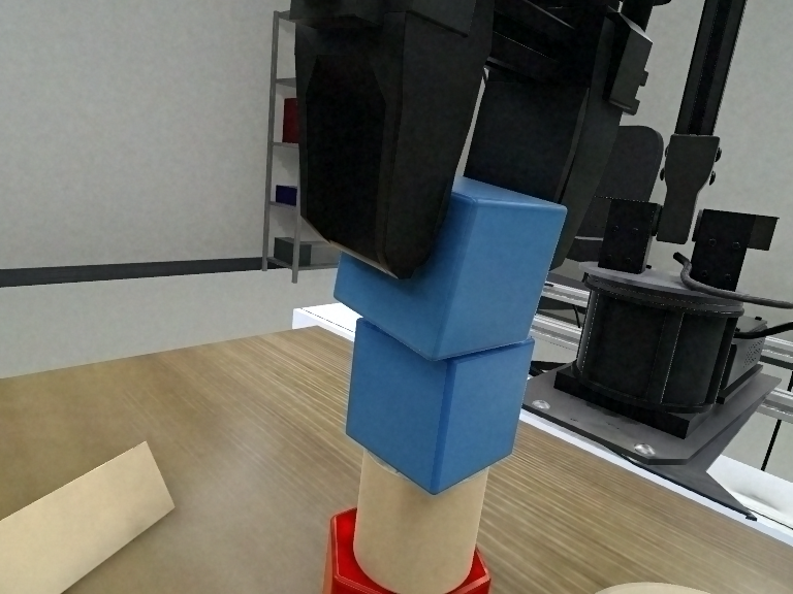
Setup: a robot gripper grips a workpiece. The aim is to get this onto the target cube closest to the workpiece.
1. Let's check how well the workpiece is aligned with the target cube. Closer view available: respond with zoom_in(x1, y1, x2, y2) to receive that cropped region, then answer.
zoom_in(240, 110, 570, 440)
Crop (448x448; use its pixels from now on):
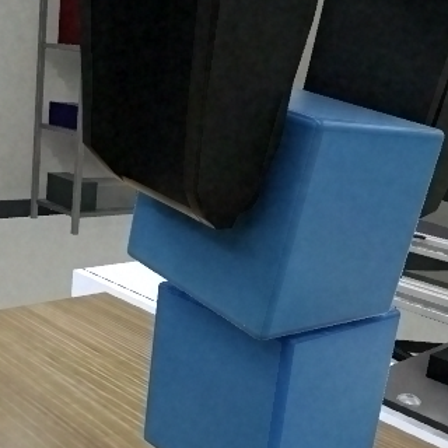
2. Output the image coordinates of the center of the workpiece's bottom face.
[257, 284]
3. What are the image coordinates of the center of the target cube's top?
[279, 295]
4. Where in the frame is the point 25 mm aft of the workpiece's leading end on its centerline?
[296, 124]
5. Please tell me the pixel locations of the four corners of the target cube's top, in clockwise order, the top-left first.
[154, 280], [271, 263], [404, 310], [290, 340]
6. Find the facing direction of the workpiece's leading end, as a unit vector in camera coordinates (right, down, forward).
[-0.20, 0.93, 0.32]
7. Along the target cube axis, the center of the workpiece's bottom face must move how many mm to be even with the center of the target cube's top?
2.6 mm
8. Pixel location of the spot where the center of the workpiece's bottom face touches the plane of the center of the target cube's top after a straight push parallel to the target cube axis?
[255, 300]
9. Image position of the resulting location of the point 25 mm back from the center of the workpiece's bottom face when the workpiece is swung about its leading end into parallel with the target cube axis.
[278, 120]
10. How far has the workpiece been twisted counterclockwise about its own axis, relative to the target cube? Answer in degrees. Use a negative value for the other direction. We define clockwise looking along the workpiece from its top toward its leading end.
-1
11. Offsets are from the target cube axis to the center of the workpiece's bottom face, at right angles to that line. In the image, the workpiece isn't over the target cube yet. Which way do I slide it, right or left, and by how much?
Right, 3.6 mm
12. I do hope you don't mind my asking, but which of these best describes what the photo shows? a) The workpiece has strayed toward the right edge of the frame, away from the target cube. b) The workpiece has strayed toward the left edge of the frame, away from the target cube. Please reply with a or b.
b
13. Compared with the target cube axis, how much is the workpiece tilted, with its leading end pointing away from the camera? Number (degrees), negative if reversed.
4
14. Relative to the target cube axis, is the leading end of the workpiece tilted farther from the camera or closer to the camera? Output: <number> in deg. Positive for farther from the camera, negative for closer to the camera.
4
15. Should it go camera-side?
No.
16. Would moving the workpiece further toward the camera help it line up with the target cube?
No
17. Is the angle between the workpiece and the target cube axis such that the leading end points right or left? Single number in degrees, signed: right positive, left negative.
-6
